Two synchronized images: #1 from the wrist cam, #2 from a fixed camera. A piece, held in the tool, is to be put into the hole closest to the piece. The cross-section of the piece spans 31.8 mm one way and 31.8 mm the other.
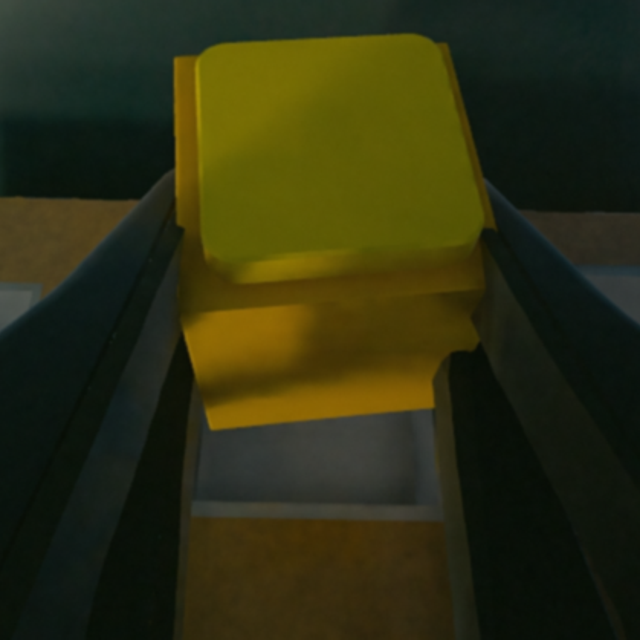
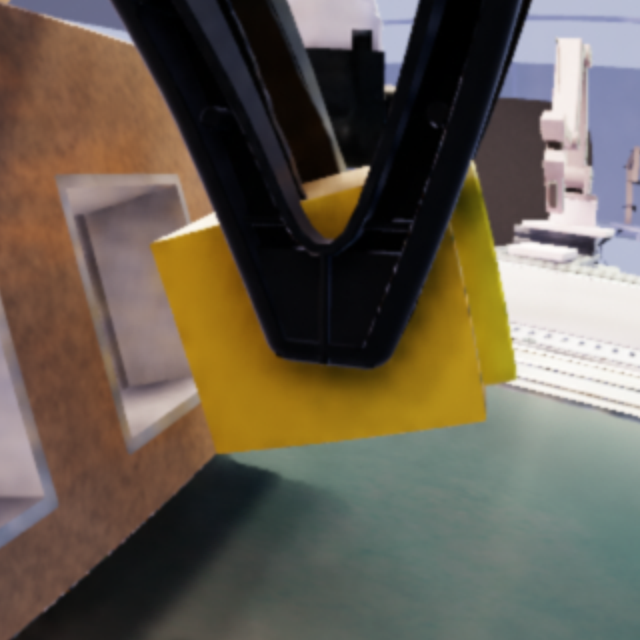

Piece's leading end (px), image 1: [315, 311]
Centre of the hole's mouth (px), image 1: [310, 375]
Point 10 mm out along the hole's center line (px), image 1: [311, 352]
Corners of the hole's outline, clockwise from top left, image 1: [201, 265], [423, 271], [438, 506], [175, 500]
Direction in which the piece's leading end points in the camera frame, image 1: [-0.05, 0.53, 0.85]
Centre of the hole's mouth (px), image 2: [157, 293]
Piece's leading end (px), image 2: [223, 317]
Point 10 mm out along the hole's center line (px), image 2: [211, 281]
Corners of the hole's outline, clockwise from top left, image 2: [65, 188], [176, 184], [224, 372], [132, 438]
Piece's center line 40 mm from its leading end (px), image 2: [476, 264]
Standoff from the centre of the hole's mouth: 10.6 mm
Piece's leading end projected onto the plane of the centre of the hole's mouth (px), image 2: [165, 329]
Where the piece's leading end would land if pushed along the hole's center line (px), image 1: [313, 338]
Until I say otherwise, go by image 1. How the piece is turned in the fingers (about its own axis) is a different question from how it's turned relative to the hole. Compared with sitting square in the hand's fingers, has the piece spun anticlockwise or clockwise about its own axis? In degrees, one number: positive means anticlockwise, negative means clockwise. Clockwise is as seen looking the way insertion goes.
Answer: 7
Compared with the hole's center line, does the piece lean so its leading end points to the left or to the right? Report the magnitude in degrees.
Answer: Left, 1 degree
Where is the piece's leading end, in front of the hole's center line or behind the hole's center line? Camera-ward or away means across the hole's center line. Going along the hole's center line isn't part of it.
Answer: Behind
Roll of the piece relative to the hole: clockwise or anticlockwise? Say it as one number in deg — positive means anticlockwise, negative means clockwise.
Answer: 7
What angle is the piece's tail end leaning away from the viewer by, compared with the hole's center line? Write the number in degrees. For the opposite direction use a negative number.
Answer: 0
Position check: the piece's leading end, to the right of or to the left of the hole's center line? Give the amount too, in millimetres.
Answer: Right, 0.3 mm
